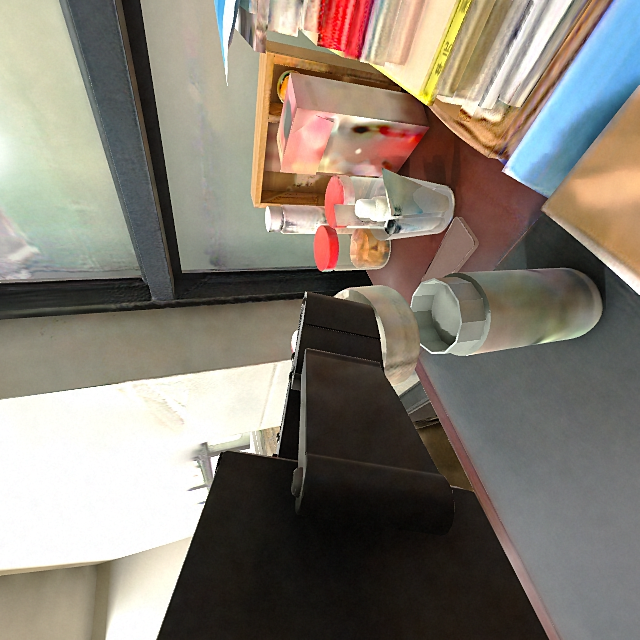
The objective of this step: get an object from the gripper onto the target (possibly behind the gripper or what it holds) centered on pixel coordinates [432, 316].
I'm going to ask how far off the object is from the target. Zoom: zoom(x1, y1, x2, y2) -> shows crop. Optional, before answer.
zoom(300, 210, 550, 460)
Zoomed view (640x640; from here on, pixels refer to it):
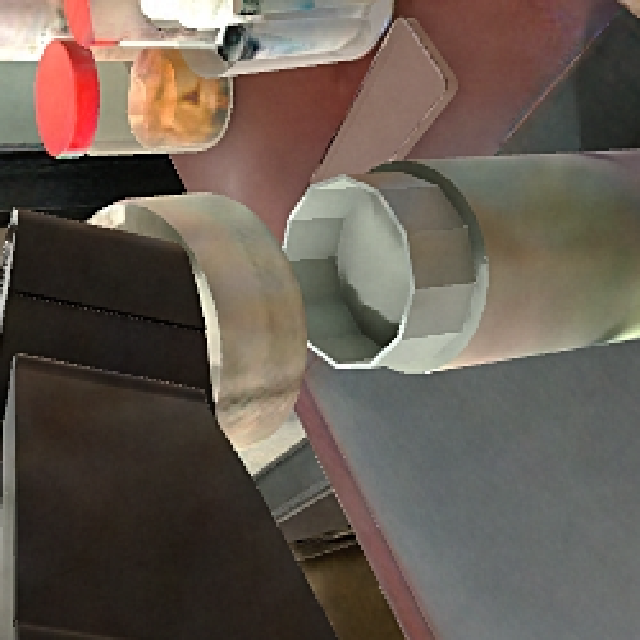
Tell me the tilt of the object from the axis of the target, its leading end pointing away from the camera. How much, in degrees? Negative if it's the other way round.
11
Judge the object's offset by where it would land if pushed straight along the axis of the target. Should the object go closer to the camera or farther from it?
Farther
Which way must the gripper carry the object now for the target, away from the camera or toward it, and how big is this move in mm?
Away from the camera, 18 mm.
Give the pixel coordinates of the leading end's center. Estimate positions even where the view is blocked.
(204, 322)
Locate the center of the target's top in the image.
(339, 273)
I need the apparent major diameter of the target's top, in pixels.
195 px
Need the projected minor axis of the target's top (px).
131 px
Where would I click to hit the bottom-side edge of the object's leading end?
(223, 451)
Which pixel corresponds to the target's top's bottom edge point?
(352, 370)
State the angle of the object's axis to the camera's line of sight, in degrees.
48 degrees
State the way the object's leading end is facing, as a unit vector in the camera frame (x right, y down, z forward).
[0.85, -0.10, 0.52]
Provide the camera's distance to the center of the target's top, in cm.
24.2 cm
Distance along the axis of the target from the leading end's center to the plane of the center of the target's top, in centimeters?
5.5 cm
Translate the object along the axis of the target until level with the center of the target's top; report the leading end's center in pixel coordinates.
(388, 300)
